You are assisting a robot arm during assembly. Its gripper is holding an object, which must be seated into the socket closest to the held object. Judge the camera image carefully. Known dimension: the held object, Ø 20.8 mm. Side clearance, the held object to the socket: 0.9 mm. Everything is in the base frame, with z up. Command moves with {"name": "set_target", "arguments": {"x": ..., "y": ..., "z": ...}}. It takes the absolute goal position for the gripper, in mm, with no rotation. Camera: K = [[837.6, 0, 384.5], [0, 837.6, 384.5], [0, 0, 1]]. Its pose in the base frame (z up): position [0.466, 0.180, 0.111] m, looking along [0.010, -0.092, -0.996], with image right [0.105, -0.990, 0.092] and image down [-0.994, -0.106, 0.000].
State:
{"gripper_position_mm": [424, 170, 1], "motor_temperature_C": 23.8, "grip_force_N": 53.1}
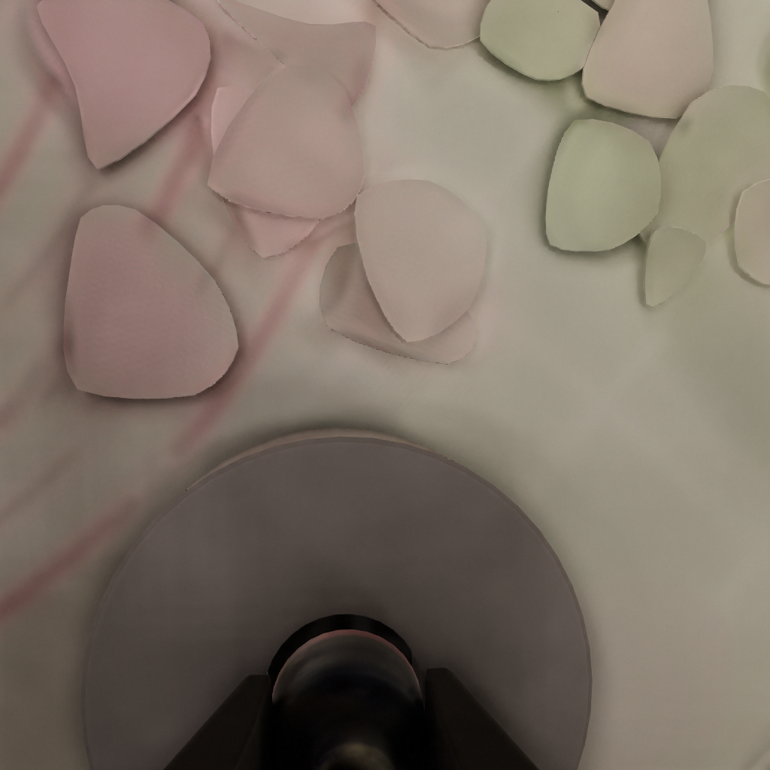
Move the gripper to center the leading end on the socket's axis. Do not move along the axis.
{"name": "set_target", "arguments": {"x": 424, "y": 170, "z": 1}}
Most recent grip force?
53.1 N
